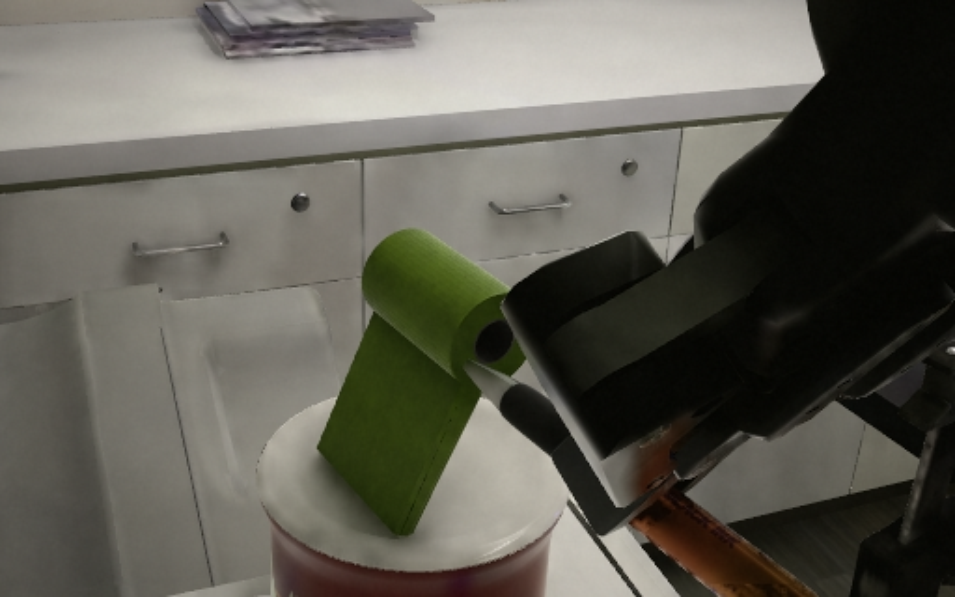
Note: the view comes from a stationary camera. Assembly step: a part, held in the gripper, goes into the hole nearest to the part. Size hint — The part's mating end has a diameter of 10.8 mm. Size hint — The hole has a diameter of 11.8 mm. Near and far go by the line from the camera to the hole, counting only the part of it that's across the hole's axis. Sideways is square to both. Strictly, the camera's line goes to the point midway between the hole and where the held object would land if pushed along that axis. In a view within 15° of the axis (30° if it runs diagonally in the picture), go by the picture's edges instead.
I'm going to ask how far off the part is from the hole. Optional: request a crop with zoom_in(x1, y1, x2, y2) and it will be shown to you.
zoom_in(360, 240, 570, 450)
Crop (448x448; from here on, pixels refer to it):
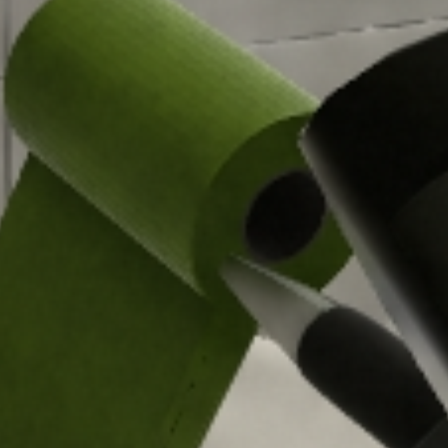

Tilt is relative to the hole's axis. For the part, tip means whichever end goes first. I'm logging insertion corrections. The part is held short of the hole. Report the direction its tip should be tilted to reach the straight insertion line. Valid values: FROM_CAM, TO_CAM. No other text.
FROM_CAM

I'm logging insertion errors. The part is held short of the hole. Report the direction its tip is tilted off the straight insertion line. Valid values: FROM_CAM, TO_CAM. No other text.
TO_CAM

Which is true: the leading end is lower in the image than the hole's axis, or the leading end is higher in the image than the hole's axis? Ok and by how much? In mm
lower, 8.8 mm

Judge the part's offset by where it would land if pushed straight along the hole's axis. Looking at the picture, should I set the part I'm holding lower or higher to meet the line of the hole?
higher

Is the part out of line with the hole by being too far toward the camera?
Yes
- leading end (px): [230, 265]
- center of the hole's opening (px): [286, 216]
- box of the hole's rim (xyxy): [246, 172, 325, 259]
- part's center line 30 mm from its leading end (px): [388, 388]
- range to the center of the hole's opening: 29.4 cm
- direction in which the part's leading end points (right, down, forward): [-0.60, -0.42, 0.69]
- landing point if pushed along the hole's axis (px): [222, 259]
